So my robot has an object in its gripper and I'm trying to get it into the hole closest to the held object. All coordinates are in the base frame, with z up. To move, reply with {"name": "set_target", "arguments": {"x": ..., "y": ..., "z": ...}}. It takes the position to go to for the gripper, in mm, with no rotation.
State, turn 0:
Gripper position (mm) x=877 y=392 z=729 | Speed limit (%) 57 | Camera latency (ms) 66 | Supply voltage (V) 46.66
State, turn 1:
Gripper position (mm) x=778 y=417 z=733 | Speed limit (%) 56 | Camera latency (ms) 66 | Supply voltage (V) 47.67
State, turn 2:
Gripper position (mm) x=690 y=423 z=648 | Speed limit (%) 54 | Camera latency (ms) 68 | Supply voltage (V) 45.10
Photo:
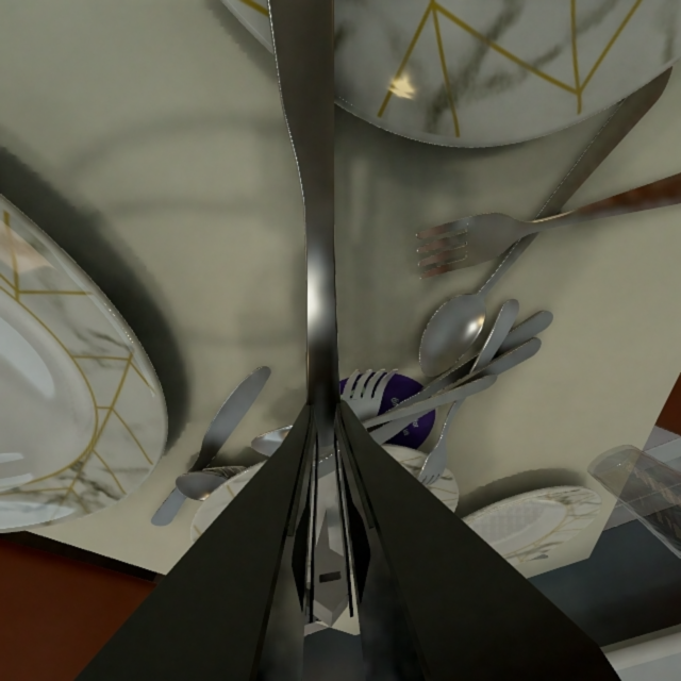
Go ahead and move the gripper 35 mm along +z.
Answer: {"name": "set_target", "arguments": {"x": 690, "y": 423, "z": 683}}
